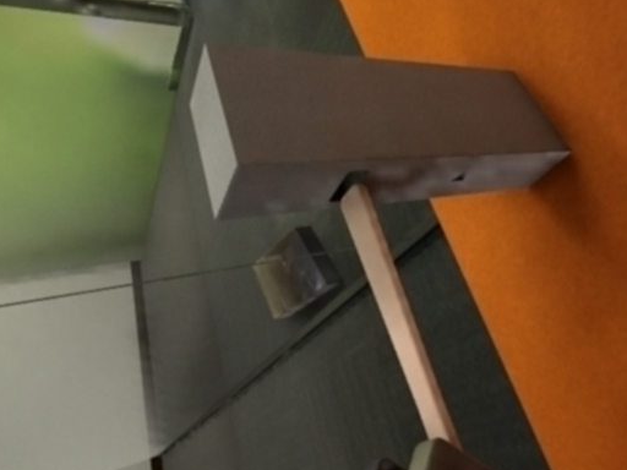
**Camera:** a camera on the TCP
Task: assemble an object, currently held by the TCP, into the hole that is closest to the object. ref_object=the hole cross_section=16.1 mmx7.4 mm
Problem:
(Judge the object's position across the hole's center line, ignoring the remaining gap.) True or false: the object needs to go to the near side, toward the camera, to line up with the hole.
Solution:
True
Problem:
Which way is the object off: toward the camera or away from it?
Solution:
Away from the camera, 2.8 mm.
